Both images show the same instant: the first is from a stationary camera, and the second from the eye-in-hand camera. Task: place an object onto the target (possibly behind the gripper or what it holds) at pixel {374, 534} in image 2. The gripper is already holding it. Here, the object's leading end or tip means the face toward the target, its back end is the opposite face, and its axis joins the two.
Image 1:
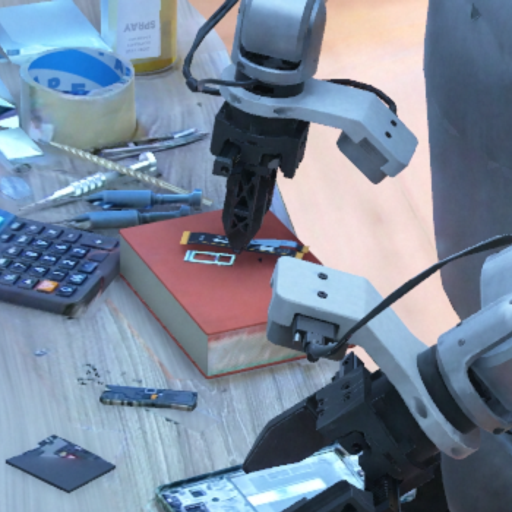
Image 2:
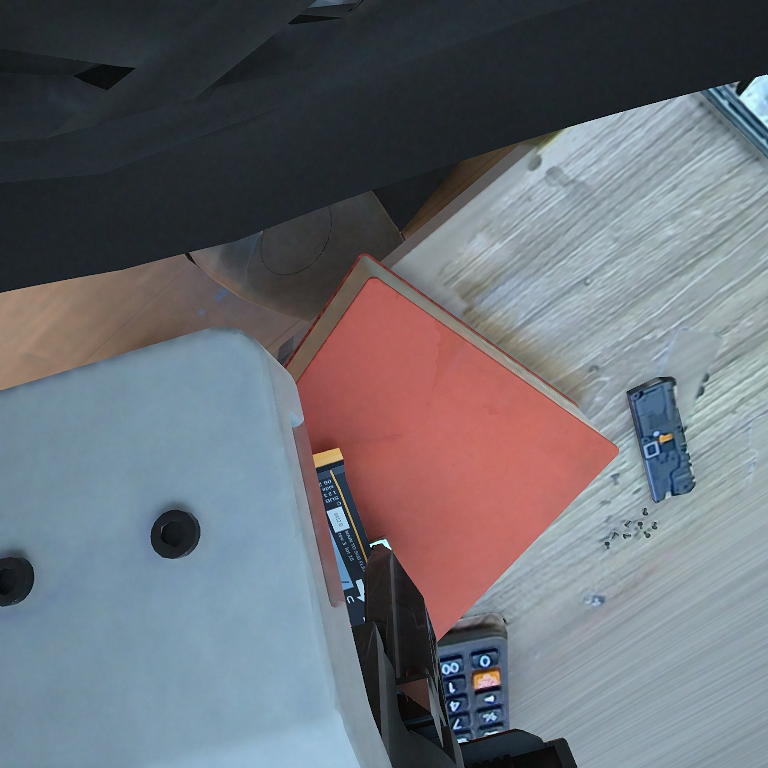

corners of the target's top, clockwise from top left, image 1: (117, 229), (262, 199), (359, 301), (207, 334)
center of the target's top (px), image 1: (236, 264)
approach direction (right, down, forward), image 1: [0.00, 0.85, 0.52]
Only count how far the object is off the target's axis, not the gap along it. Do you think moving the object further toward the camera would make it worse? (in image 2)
Yes
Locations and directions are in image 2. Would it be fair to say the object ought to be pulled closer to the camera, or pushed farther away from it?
pushed
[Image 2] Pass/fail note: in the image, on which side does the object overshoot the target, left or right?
Left
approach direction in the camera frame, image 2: [-0.11, -0.42, 0.90]
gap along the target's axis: 9.4 mm
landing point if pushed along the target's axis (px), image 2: (347, 535)
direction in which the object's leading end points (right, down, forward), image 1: [-0.01, 0.86, 0.52]
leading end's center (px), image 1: (243, 247)
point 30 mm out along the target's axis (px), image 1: (236, 227)
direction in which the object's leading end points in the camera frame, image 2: [-0.10, -0.41, 0.90]
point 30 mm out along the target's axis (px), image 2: (382, 594)
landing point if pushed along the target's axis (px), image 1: (243, 258)
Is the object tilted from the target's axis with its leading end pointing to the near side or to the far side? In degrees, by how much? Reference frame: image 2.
far side, 0.4°
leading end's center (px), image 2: (348, 553)
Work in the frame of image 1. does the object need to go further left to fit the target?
yes
